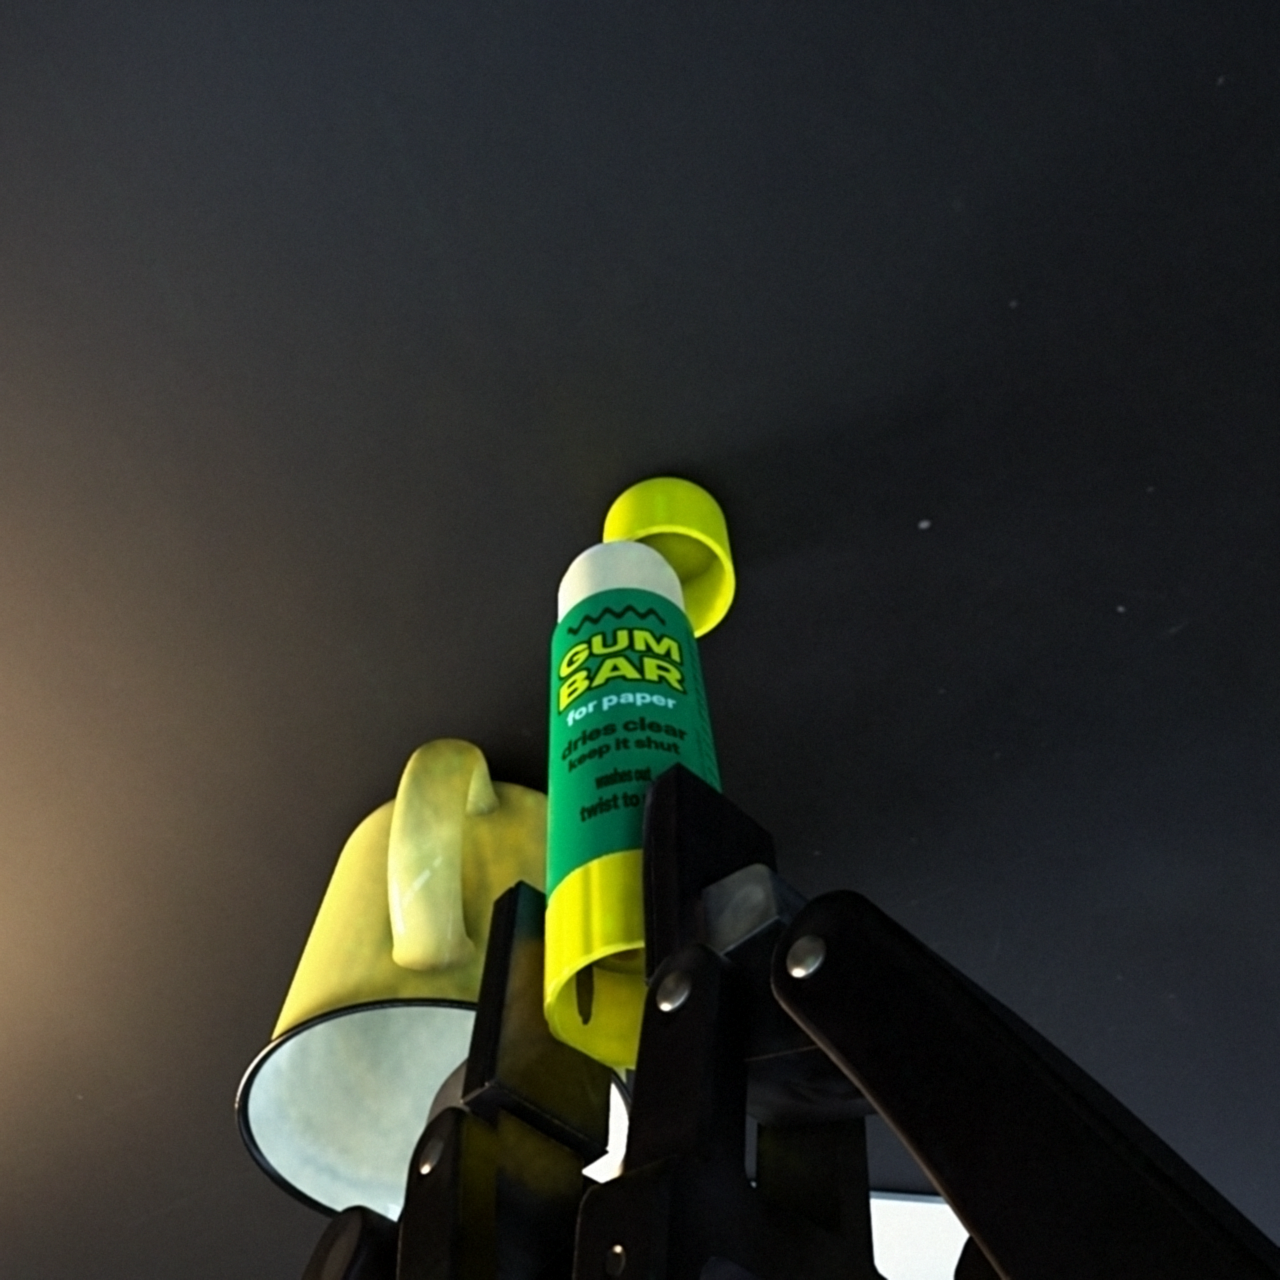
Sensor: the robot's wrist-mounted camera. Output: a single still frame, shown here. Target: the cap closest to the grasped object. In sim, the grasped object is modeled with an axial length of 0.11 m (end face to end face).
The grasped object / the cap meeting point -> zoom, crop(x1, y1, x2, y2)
crop(360, 370, 860, 870)
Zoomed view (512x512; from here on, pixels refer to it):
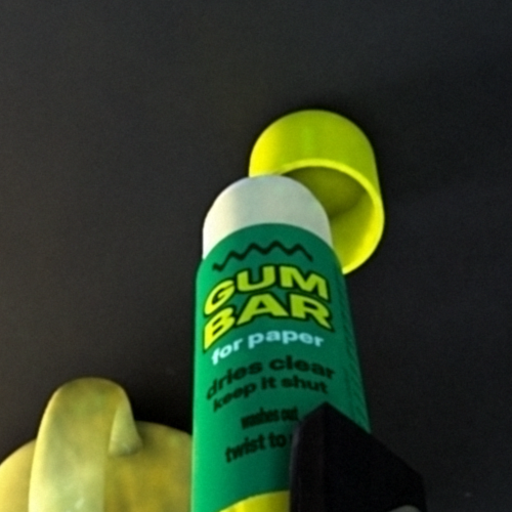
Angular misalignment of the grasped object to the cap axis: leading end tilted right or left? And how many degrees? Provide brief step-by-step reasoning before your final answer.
Leading end at [265, 222]
50 mm back along its center line: [276, 369]
If it were straight, that would be at [260, 356]
The difference has a component of 16.2 px right
At about 5.54 px/mm, that's 16.2 / 5.54 = 2.9 mm
Its back end leans asin(2.9 / 50) = 3° that way, so its leading end points left
So: 3° left
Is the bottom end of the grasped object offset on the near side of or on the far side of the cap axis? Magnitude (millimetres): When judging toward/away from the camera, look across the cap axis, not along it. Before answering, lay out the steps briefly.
Leading end at [265, 222], cap at [314, 221]
Gap along the axis ≈ 3.2 mm
Pushed straight in, it lands at [266, 214]
Its miss has a component of 6.9 px to the near side
Scale that way ≈ 3.96 px/mm
Offset = 6.9 / 3.96 = 1.7 mm
So: 1.7 mm to the near side
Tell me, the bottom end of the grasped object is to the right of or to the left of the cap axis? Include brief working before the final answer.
Leading end at [265, 222], cap at [314, 221]
Gap along the axis ≈ 3.2 mm
Pushed straight in, it lands at [266, 214]
Its miss has a component of 48.4 px left
Scale that way ≈ 4.51 px/mm
Offset = 48.4 / 4.51 = 10.7 mm
So: Left
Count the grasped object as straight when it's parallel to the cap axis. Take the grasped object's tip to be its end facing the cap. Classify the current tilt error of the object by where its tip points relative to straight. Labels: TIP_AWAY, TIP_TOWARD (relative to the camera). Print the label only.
TIP_TOWARD
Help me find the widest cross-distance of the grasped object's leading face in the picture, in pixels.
113
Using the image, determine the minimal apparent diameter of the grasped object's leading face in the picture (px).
95
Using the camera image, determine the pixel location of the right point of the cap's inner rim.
[377, 222]
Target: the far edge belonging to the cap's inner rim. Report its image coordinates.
[313, 275]
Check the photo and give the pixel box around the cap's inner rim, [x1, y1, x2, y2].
[252, 165, 376, 274]
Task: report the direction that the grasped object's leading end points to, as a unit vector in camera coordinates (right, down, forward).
[-0.05, -0.58, 0.82]
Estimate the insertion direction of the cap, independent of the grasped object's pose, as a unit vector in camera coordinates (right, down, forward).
[0.00, -0.53, 0.85]
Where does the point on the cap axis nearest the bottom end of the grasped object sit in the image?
[314, 229]
